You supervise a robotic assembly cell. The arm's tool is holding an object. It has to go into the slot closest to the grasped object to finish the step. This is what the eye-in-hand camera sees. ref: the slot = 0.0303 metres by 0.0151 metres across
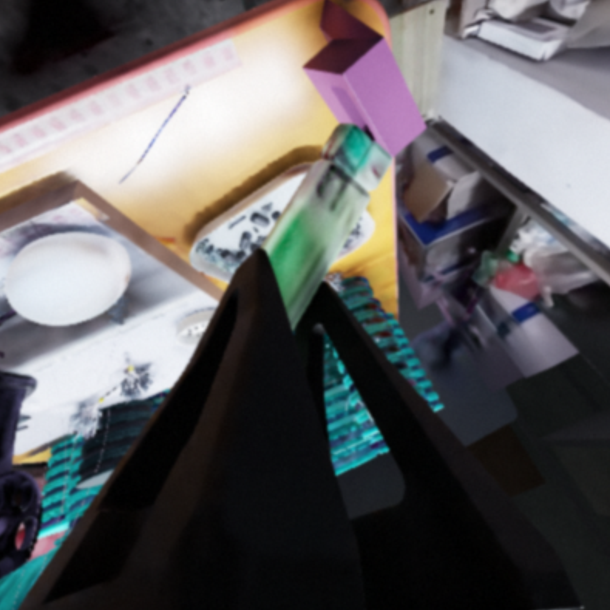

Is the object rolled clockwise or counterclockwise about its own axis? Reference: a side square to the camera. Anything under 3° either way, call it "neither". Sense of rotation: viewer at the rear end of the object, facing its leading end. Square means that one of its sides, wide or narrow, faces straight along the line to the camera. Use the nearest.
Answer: clockwise

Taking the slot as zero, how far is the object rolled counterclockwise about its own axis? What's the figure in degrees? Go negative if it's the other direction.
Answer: 4

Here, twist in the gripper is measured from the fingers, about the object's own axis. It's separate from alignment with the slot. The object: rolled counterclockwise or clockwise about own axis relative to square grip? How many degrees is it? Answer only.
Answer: 7° clockwise

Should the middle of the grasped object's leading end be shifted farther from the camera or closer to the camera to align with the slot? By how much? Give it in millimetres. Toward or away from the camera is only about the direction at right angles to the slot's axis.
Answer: Can't tell exactly from this view: probably between 9.0 mm farther and 19.0 mm farther. A closer look or another angle would help.

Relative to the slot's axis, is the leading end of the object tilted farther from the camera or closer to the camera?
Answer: farther

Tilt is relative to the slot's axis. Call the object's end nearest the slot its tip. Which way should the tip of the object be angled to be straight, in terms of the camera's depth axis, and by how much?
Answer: Toward the camera, 6°

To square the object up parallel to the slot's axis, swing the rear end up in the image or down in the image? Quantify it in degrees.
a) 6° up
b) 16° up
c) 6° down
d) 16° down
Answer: b

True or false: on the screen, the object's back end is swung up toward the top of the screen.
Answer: False
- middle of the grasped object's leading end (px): (369, 139)
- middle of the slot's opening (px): (353, 114)
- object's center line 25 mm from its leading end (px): (336, 193)
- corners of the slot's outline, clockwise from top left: (328, 84), (345, 88), (378, 144), (360, 135)
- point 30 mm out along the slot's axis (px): (301, 160)
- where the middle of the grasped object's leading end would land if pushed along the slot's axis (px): (379, 129)
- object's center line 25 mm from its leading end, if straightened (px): (321, 181)
